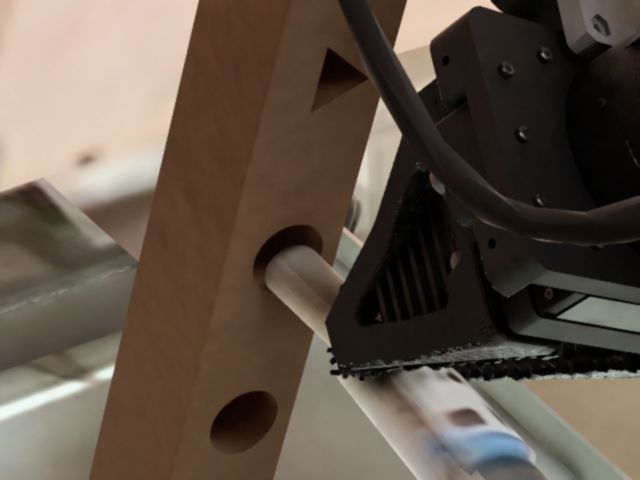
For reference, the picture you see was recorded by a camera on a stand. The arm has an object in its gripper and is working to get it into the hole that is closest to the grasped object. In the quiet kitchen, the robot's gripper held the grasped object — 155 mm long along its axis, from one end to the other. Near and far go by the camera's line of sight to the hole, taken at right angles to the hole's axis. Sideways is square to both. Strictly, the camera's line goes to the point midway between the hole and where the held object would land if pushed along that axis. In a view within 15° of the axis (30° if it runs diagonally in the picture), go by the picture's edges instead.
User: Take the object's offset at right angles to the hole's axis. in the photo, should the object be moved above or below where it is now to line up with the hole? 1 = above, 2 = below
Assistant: 1
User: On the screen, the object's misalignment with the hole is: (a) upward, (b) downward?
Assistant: (b) downward
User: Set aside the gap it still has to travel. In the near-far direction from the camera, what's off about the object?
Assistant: It's too far from the camera.
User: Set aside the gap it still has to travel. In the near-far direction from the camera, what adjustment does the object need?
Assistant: Move it nearer the camera.
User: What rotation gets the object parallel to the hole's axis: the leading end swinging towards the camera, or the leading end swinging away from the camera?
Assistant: Towards
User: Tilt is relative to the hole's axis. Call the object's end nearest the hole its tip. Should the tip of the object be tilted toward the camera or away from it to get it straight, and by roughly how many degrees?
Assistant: Toward the camera, 6°
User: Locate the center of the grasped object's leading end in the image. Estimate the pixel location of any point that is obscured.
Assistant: (291, 268)
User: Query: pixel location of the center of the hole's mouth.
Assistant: (288, 258)
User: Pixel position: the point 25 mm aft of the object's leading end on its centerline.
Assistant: (332, 314)
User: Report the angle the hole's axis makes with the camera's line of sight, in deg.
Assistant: 47
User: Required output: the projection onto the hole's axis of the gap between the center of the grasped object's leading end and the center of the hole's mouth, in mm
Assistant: 2.8
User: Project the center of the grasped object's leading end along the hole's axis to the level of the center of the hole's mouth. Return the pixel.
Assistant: (286, 263)
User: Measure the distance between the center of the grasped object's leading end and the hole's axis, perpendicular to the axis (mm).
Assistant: 1.8
